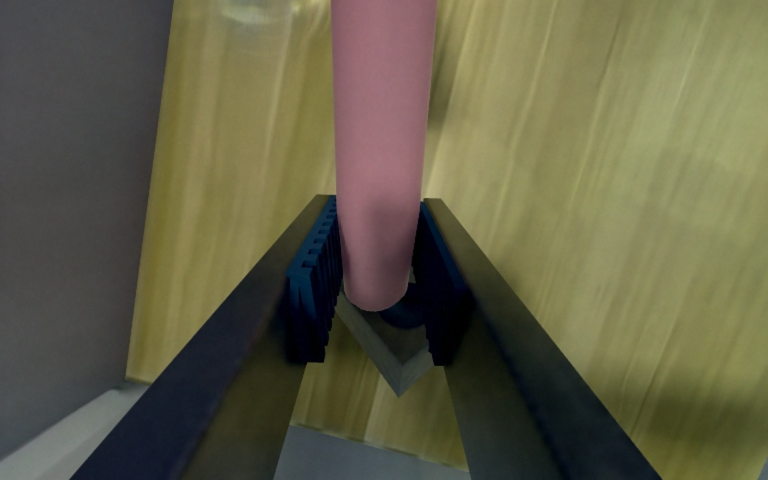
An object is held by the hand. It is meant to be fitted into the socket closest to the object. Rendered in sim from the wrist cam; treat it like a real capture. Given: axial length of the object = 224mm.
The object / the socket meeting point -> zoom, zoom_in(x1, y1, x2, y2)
zoom_in(180, 10, 650, 480)
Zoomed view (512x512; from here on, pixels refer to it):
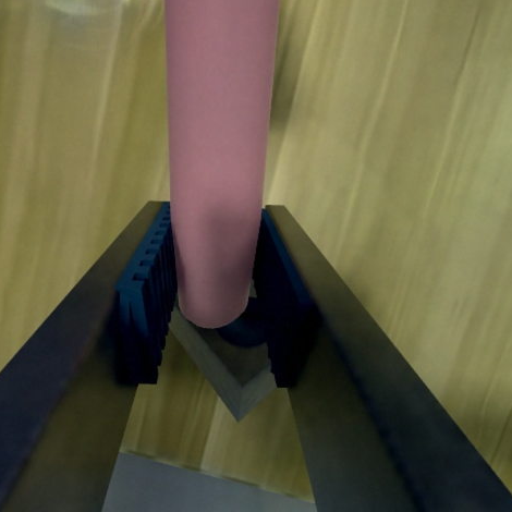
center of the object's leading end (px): [213, 306]
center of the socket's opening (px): [246, 319]
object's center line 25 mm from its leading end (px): [214, 247]
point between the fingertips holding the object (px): [215, 239]
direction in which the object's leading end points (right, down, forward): [-0.03, 0.81, 0.58]
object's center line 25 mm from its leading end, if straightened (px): [213, 247]
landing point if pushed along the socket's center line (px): [214, 329]
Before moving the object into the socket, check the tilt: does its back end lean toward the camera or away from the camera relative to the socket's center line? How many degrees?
0.1° toward
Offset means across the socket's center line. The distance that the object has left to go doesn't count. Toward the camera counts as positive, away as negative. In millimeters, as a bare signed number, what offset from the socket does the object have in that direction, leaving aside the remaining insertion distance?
5.6
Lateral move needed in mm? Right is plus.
12.4 mm
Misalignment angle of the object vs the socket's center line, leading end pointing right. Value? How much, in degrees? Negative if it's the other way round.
-1.0
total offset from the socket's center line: 13.6 mm
